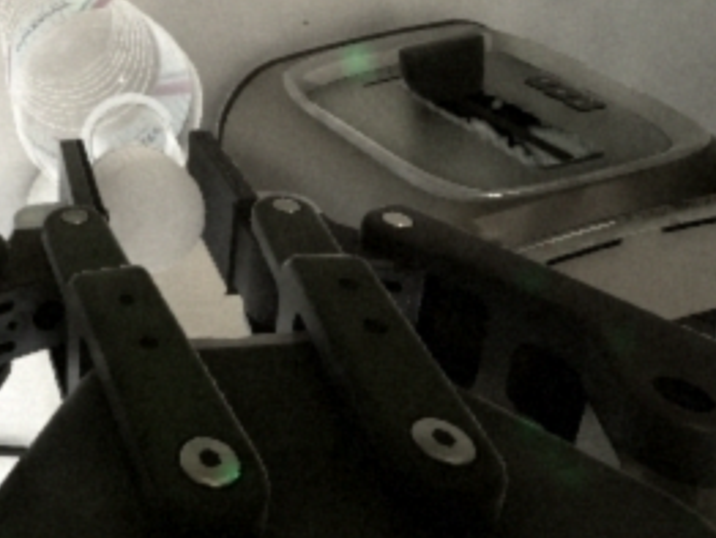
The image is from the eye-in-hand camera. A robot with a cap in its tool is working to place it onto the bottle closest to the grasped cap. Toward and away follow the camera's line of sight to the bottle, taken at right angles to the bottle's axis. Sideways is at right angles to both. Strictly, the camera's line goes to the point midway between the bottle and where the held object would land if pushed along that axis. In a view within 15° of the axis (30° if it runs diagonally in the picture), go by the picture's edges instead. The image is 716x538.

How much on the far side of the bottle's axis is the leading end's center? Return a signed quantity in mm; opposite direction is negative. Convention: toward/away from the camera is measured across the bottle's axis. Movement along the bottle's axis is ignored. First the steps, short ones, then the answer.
Leading end at (133, 196), bottle at (142, 163)
Gap along the axis ≈ 11.9 mm
Pushed straight on, it lands at (122, 176)
Its miss has a component of 1.7 px away from the camera
Scale that way ≈ 3.34 px/mm
Offset = 1.7 / 3.34 = 0.5 mm
Answer: 0.5
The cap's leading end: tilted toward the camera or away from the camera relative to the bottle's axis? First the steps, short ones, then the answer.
Leading end at (133, 196)
10 mm back along its center line: (141, 207)
If it were straight, that would be at (142, 215)
The difference has a component of 7.1 px toward the camera
At about 3.7 px/mm, that's 7.1 / 3.7 = 1.9 mm
Its back end leans asin(1.9 / 10) = 11° that way, so its leading end points away from the camera
Answer: away
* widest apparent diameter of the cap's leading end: 109 px
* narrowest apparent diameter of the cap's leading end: 104 px
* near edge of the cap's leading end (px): (106, 150)
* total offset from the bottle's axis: 6.3 mm
